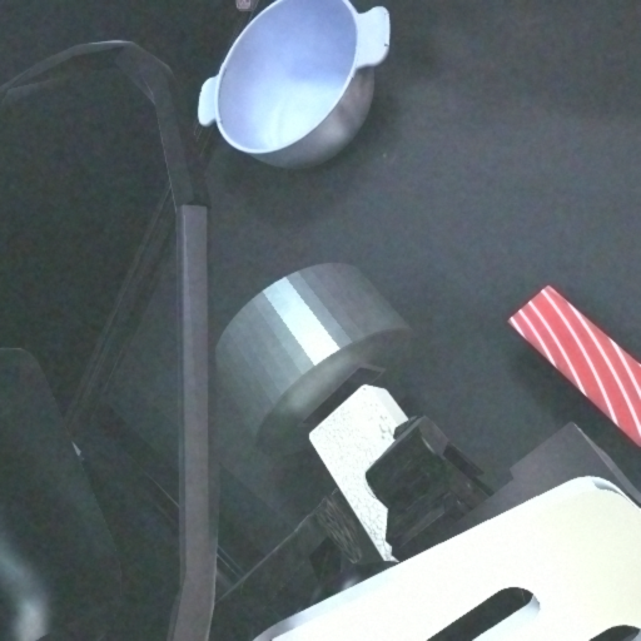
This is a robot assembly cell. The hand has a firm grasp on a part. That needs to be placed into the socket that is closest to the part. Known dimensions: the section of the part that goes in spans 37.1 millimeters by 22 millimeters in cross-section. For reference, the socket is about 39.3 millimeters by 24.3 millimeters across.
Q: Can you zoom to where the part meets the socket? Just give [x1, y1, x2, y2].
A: [240, 320, 420, 500]
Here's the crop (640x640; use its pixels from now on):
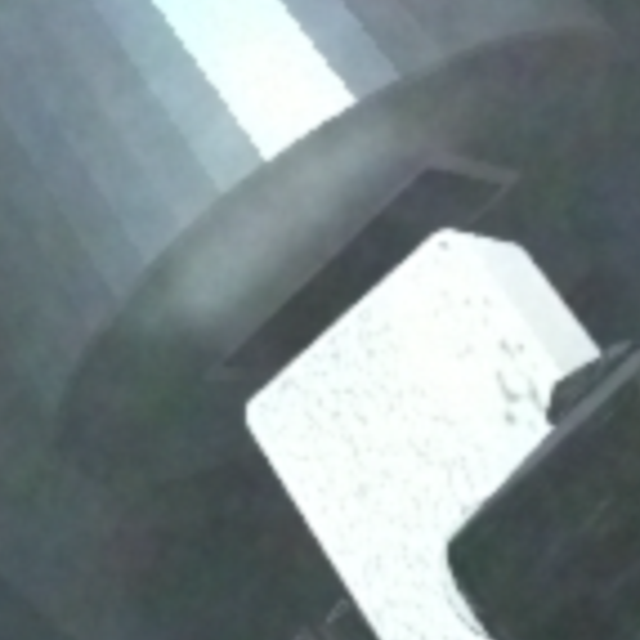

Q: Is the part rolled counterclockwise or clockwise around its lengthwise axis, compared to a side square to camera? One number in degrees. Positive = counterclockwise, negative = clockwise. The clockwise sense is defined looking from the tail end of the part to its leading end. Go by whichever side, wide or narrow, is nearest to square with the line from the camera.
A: 20

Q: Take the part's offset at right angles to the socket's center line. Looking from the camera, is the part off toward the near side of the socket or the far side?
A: Near side

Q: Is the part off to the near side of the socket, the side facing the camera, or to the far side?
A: near

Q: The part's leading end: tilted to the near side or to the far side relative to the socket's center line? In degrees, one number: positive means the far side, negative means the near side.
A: 0

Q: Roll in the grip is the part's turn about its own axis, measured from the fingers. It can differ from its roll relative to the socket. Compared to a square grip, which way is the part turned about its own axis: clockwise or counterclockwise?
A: clockwise

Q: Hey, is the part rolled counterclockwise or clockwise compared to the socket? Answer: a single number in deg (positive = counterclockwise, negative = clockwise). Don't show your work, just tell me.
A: -1

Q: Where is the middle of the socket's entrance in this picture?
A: (365,274)

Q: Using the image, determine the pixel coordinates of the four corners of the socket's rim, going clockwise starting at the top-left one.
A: (218,367), (427,166), (506,185), (311,368)

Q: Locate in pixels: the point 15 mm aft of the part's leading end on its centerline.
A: (444,417)

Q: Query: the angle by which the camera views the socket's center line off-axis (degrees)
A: 70

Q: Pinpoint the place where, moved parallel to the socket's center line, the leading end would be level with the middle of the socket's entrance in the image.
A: (343,271)

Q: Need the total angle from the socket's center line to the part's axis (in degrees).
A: 1
